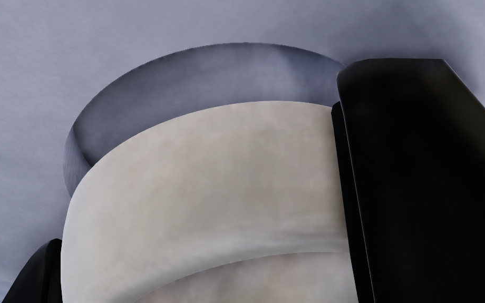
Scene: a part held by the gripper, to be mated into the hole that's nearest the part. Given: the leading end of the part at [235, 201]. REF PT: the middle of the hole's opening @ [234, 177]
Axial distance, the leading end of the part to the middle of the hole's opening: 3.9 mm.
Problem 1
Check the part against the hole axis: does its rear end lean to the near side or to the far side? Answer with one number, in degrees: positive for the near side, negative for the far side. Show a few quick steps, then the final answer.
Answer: If it were straight, the part would be seen about 53° from end-on
It's seen about 60° from end-on
Its rear end leans 60 - 53 = 7° to the far side, so its leading end points to the near side
Answer: -7
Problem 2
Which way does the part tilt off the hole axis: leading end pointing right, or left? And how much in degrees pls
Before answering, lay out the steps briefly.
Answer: Leading end at [235, 201]
10 mm back along its center line: [249, 274]
If it were straight, that would be at [241, 270]
The difference has a component of 7.8 px right
At about 8.65 px/mm, that's 7.8 / 8.65 = 0.9 mm
Its rear end leans asin(0.9 / 10) = 5° that way, so its leading end points left
Answer: 5 deg left
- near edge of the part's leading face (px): [228, 96]
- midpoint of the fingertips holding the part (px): [240, 223]
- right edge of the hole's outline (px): [401, 162]
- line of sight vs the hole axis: 50 deg
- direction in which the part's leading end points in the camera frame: [-0.15, -0.79, 0.59]
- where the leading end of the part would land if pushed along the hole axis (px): [233, 177]
